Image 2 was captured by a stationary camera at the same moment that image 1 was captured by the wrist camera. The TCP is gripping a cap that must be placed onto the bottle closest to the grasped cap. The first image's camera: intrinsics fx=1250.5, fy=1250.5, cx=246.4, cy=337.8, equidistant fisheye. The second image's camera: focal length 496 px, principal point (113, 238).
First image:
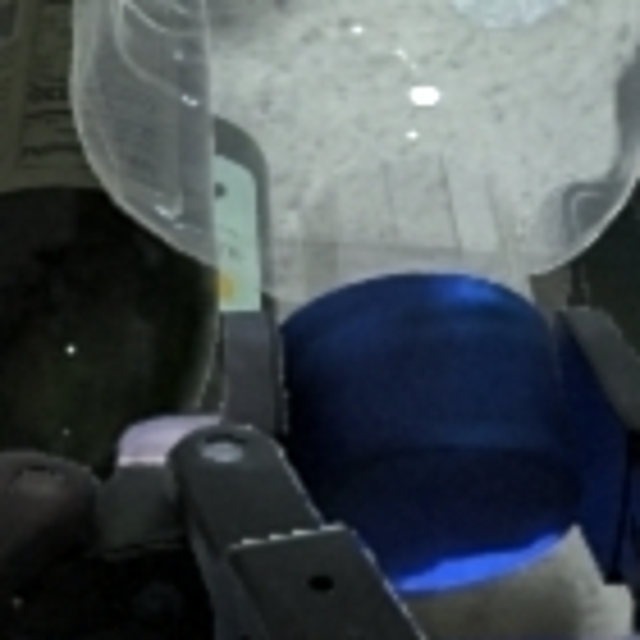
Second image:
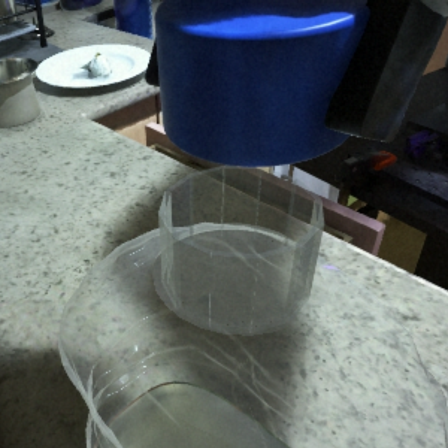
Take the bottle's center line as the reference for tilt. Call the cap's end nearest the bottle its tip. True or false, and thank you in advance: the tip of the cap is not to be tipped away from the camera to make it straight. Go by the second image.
True
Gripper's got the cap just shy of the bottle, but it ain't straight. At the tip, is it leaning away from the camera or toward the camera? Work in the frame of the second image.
Away
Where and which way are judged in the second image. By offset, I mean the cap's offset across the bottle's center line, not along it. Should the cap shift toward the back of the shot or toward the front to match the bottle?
Toward the front
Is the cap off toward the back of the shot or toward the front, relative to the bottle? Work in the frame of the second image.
Toward the back
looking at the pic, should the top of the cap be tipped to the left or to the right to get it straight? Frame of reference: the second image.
right
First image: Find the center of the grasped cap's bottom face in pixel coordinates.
(406, 360)
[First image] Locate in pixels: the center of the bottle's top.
(420, 333)
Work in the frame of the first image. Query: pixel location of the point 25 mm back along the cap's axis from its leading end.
(424, 519)
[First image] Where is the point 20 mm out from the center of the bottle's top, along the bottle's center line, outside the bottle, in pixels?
(436, 440)
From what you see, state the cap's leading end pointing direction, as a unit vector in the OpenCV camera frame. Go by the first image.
[-0.03, -0.81, 0.58]
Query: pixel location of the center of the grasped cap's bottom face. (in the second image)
(255, 119)
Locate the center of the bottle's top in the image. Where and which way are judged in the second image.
(239, 206)
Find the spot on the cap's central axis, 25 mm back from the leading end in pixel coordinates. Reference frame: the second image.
(261, 3)
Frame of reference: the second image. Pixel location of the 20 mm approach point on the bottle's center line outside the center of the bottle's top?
(244, 124)
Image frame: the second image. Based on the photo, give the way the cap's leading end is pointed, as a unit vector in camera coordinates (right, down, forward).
[0.14, 0.76, 0.64]
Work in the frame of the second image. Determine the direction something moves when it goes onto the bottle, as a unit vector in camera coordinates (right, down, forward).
[0.10, 0.78, 0.62]
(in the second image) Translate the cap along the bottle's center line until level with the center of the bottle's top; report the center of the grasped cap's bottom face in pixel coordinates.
(251, 174)
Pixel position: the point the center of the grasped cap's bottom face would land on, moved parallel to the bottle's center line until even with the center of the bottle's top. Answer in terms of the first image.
(395, 281)
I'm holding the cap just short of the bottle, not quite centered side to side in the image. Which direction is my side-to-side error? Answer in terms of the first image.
Leftward.
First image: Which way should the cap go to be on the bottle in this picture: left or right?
right
